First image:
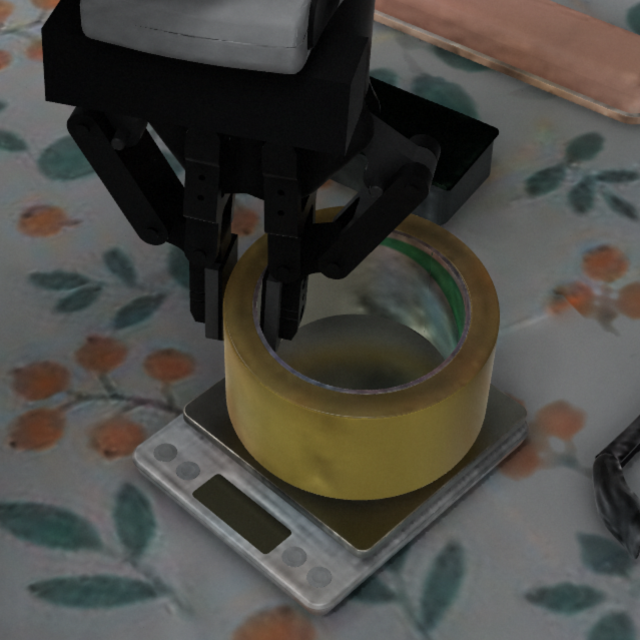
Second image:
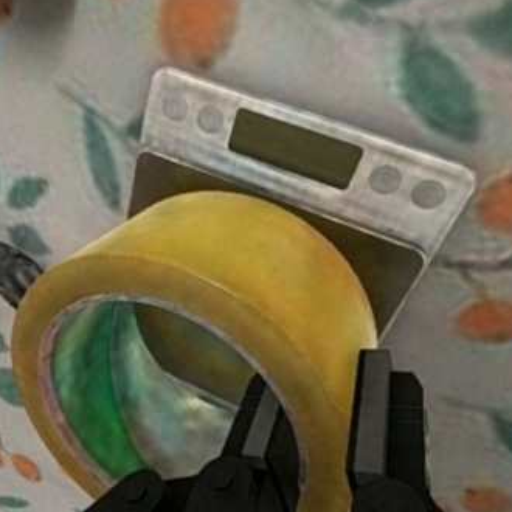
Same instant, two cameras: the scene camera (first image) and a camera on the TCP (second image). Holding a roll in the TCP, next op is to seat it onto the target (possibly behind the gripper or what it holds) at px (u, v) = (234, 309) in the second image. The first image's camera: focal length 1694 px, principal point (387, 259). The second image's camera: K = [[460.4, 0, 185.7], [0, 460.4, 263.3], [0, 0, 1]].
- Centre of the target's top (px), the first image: (355, 410)
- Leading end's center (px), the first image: (356, 390)
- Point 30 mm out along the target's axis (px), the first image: (357, 359)
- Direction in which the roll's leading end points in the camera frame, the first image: [-0.05, 0.66, 0.75]
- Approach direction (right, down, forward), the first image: [-0.04, 0.72, 0.70]
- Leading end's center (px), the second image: (225, 327)
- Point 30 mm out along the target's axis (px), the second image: (207, 359)
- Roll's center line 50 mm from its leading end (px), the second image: (160, 421)
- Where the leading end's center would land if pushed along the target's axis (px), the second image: (234, 310)
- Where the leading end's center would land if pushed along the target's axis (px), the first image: (356, 409)

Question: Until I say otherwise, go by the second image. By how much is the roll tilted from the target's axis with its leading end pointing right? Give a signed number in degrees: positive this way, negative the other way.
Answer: +3.9

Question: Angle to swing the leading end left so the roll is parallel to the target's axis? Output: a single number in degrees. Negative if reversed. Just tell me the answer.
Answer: +3.9

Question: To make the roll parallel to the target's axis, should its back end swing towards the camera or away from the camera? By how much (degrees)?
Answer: Away, 2.5°

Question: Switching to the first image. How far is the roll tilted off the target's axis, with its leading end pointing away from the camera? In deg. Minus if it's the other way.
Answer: +4.6
